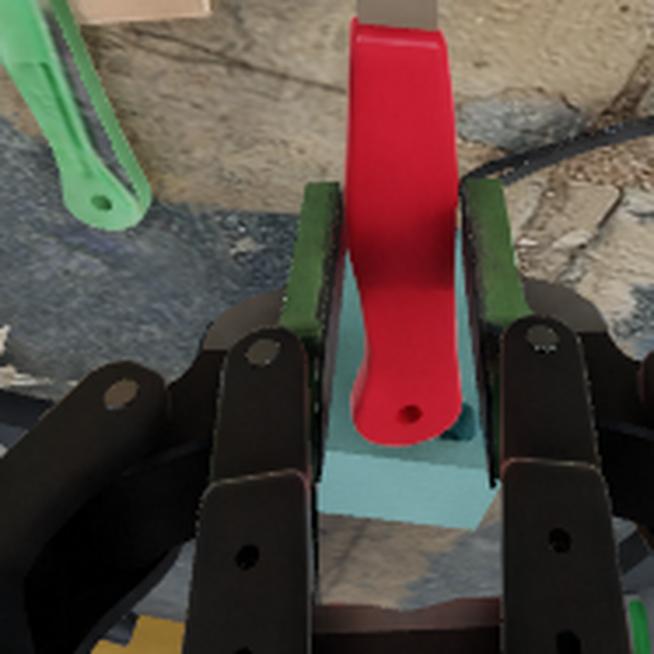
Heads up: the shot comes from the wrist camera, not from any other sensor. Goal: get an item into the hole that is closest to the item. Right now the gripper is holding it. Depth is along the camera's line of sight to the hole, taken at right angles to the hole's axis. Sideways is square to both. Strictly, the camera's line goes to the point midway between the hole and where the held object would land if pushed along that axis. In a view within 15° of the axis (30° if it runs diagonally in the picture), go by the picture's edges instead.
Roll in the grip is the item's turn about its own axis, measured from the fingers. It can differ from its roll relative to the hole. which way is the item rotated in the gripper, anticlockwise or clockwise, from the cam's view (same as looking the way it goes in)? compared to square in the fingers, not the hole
anticlockwise
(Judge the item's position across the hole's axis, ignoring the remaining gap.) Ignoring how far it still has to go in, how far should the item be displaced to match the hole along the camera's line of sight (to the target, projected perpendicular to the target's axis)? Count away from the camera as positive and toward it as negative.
+12 mm
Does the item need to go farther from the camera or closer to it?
Farther from the camera, by 12 mm.
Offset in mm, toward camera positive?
12 mm
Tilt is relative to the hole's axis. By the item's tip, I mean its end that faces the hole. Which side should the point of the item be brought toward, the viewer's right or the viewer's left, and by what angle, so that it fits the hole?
The viewer's left, 13.1°
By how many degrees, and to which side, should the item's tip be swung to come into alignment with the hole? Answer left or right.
13.1 degrees, left
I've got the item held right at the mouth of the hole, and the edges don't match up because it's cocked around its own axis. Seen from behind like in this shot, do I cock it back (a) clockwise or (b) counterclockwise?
a
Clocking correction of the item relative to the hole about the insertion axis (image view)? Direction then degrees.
CW 9.3 deg
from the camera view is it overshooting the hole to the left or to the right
to the left
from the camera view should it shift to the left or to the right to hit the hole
to the right
